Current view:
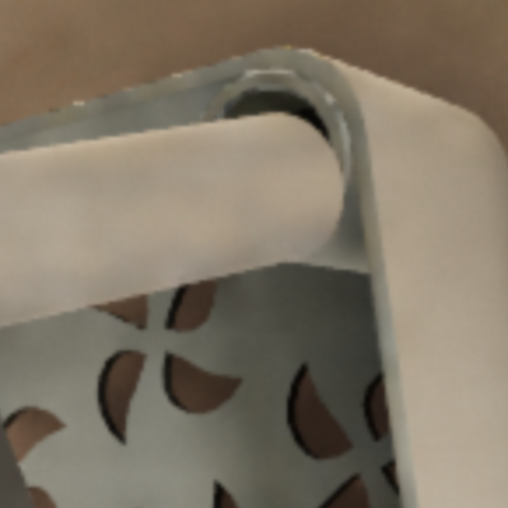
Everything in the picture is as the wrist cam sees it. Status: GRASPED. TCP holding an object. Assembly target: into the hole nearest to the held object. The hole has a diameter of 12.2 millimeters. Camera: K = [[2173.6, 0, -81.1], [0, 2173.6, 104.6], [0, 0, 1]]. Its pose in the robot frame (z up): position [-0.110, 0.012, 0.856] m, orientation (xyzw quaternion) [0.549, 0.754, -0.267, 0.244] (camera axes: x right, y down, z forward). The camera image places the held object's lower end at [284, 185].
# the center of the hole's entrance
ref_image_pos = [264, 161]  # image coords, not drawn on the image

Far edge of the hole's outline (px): [205, 149]
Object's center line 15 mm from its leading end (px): [168, 207]
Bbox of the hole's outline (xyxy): [204, 89, 328, 234]
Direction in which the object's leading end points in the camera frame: [0.72, -0.09, 0.69]
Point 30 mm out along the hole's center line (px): [46, 115]
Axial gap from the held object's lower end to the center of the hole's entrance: 2 mm
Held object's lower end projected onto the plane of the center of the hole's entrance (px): [298, 188]

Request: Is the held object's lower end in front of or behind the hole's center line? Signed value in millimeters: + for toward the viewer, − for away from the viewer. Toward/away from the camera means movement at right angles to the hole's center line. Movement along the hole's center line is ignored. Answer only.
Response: 4

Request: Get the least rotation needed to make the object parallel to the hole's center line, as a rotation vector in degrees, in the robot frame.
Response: [-1, -13, 0]

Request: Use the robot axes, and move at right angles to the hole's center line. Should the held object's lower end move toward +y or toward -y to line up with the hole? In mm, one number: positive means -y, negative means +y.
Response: 4

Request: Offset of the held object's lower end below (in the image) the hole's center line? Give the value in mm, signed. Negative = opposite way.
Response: 2

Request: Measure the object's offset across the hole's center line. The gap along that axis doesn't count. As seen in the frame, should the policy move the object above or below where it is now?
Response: Above

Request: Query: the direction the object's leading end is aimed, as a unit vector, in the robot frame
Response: [-0.23, 0.01, -0.97]

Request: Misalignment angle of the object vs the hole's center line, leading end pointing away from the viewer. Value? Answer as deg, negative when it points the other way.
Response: -2

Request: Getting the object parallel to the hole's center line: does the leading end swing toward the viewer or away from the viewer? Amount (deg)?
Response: Away, 2°

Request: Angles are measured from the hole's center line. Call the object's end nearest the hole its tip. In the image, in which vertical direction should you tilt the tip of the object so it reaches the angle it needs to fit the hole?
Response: Down
